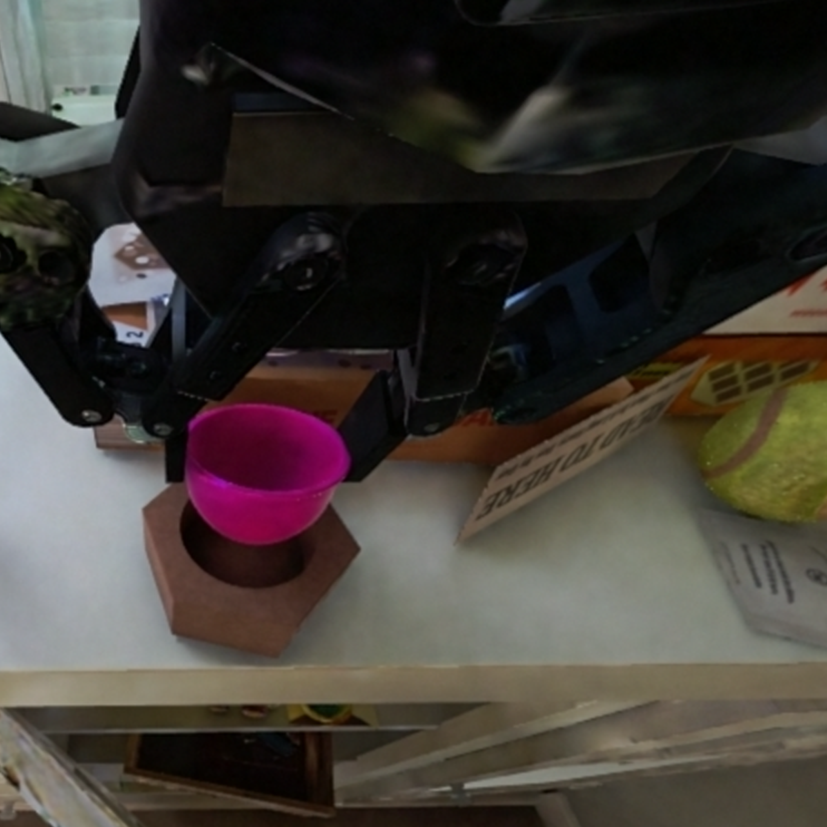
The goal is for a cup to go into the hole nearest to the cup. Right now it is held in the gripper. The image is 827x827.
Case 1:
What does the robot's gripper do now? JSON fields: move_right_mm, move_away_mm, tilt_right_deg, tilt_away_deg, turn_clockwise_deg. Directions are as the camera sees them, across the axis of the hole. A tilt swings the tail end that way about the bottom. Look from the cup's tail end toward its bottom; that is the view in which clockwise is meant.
{"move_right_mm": 0.1, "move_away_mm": -3.4, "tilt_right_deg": 3, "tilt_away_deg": -12, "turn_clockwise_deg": 0}
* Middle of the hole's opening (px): (247, 527)
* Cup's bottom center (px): (250, 516)
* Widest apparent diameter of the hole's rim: 139 px
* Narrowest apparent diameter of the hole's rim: 110 px
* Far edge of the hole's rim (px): (260, 478)
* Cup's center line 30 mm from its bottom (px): (261, 454)
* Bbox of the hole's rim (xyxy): [179, 476, 317, 588]
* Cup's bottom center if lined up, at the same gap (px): (248, 522)
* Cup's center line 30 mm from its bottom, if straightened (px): (263, 466)
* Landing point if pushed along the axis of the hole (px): (248, 521)
